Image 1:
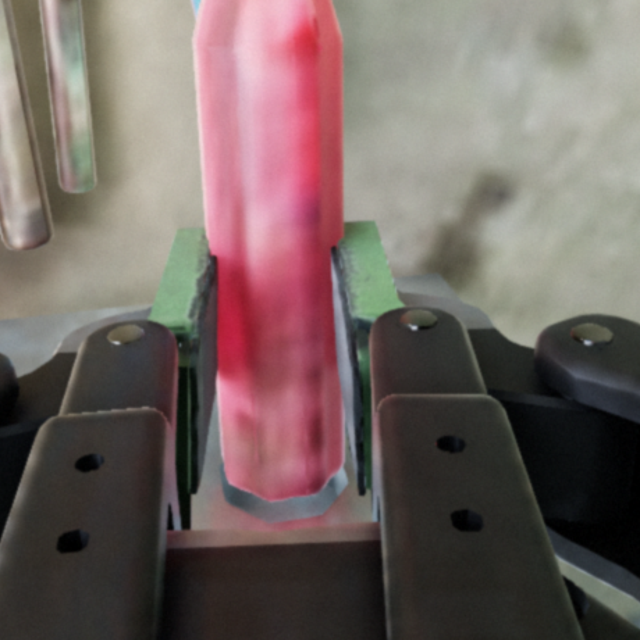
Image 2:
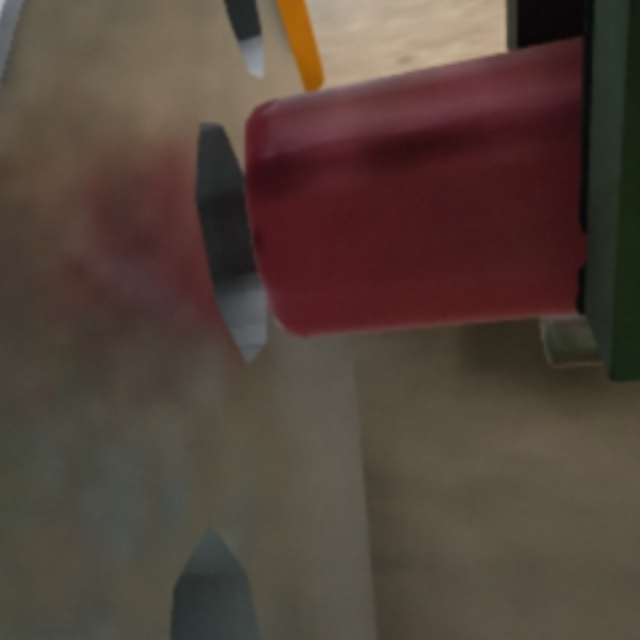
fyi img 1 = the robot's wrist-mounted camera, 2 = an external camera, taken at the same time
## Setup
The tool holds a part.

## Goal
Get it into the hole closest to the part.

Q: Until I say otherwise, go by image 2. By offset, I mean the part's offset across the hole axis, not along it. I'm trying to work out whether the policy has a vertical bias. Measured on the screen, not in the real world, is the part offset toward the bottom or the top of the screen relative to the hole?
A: Top
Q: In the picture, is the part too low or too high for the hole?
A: It's too high in the picture.
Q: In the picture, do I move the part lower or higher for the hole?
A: Move it lower in the picture.
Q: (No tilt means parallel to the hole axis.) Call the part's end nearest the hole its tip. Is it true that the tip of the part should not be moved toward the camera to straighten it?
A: Yes
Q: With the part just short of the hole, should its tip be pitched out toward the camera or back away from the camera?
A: Back away from the camera
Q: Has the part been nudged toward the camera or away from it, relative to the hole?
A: Toward it
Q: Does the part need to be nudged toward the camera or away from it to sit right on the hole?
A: Away from it
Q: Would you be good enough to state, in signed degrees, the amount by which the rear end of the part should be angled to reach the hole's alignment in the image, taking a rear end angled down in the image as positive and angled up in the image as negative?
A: -2°
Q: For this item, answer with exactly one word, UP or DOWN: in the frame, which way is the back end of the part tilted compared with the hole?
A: DOWN
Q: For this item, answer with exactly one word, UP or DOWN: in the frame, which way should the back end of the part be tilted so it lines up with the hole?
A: UP
